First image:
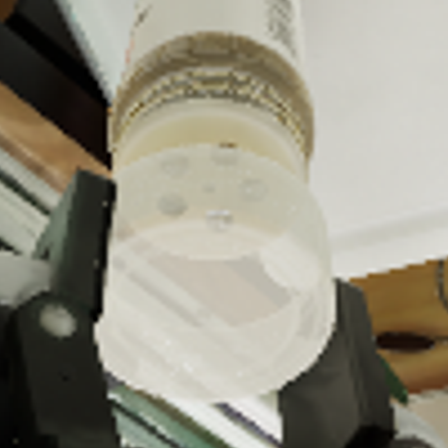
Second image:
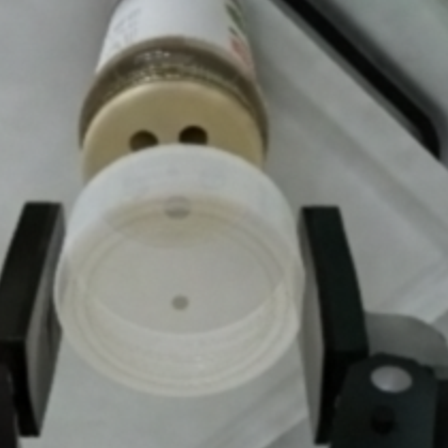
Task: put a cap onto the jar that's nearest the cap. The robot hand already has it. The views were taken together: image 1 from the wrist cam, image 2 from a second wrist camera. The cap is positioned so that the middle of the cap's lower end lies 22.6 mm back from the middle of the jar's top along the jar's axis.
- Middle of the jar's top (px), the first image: [209, 189]
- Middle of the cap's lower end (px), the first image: [205, 244]
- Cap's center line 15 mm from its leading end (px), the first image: [203, 303]
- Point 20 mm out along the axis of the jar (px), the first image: [206, 256]
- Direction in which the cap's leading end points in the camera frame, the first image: [0.03, -0.56, 0.83]
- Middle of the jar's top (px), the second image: [172, 172]
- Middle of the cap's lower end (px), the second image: [181, 247]
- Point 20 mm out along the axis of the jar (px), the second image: [169, 219]
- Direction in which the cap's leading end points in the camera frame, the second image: [0.02, -0.47, 0.88]
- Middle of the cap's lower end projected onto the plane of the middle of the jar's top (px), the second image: [183, 190]
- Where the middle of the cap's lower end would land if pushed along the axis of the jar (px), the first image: [209, 168]
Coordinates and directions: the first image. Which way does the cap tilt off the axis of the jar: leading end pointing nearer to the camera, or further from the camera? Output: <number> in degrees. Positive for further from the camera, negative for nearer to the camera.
1
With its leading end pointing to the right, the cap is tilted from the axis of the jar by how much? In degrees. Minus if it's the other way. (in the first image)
0
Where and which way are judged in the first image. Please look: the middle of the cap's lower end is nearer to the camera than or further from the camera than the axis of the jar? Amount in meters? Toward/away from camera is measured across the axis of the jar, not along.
Nearer, 0.0051 m
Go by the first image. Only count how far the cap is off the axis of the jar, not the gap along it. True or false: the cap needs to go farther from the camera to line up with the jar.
True
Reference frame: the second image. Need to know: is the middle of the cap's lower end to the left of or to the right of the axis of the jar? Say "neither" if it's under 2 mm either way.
Right
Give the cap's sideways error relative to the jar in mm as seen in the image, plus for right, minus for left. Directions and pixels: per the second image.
+2.5 mm
